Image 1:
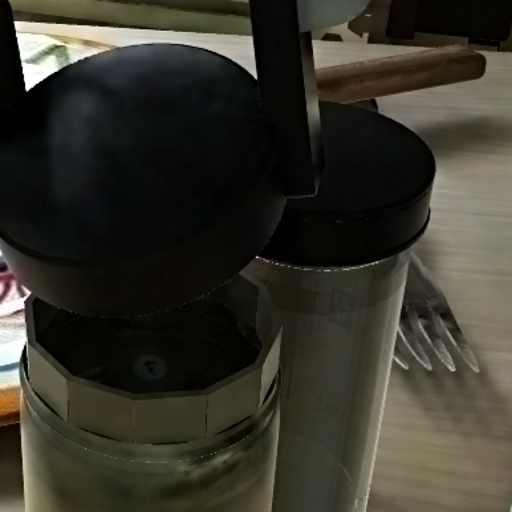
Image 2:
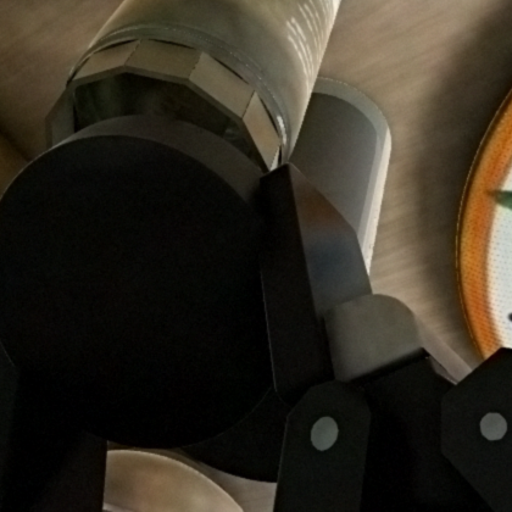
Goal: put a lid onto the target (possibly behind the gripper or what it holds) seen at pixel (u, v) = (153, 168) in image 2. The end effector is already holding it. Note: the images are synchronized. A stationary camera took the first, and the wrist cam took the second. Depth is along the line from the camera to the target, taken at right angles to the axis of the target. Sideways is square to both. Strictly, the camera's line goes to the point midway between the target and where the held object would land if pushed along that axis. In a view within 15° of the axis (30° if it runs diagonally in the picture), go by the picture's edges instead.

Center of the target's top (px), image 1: [150, 313]
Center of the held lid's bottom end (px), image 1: [139, 196]
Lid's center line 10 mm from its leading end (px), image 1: [124, 157]
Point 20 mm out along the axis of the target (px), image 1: [152, 216]
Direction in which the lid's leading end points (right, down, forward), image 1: [0.30, 0.67, 0.68]
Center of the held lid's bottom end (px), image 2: [155, 262]
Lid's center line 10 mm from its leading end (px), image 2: [132, 288]
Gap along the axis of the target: 19.1 mm
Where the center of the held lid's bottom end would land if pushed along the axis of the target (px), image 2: [189, 189]
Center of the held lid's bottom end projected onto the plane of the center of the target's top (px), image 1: [137, 287]
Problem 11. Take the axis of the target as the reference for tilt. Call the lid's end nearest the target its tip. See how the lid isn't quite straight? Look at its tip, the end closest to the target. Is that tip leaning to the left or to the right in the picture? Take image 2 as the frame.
Right
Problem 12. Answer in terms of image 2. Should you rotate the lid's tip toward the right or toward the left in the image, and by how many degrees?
Toward the left, 9°
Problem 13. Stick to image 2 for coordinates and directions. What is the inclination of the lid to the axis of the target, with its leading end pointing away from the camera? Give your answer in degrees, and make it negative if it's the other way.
19
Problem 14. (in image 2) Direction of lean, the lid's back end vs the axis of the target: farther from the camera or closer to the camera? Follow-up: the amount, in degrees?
Closer, 19 degrees
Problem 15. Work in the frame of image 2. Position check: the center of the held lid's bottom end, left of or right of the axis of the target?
Right
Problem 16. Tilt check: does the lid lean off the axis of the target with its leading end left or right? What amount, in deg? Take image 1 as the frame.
Right, 14 degrees
